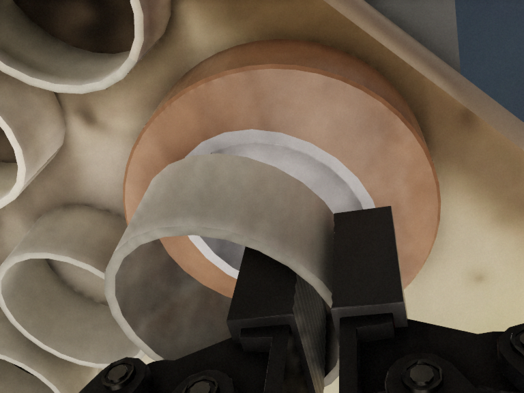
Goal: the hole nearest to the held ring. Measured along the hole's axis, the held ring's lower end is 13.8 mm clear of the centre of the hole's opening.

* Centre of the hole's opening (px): x=277, y=220
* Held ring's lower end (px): x=246, y=239
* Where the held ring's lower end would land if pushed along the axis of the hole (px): x=255, y=194
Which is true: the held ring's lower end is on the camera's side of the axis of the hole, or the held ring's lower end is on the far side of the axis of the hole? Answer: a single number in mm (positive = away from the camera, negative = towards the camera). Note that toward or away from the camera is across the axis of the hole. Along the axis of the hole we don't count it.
-4.7
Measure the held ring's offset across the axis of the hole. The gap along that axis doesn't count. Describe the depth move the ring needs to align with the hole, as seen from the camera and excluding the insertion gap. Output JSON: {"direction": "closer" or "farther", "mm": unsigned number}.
{"direction": "farther", "mm": 4.7}
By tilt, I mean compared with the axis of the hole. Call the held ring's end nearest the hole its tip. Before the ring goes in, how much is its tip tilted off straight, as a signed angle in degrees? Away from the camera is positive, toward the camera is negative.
-2°
